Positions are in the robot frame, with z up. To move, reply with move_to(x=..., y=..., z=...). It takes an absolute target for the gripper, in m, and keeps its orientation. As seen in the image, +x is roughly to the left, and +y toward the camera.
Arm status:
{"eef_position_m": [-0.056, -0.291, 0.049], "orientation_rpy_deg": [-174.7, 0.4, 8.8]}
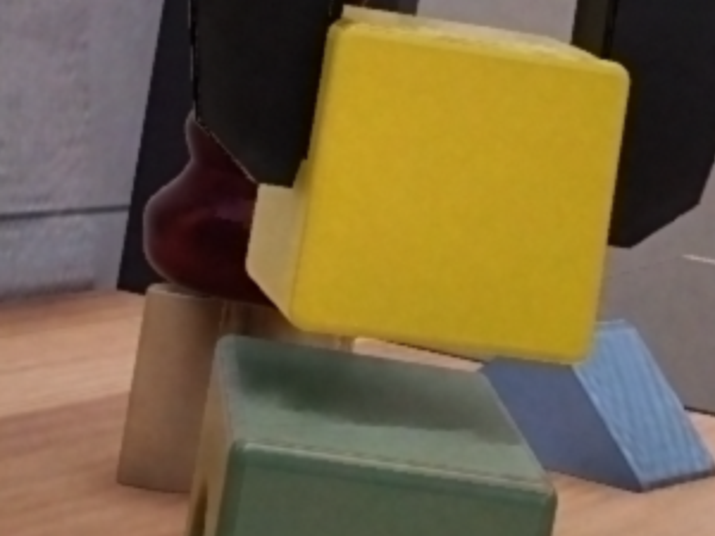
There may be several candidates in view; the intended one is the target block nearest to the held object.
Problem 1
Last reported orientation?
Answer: [-174.7, 0.4, 8.8]
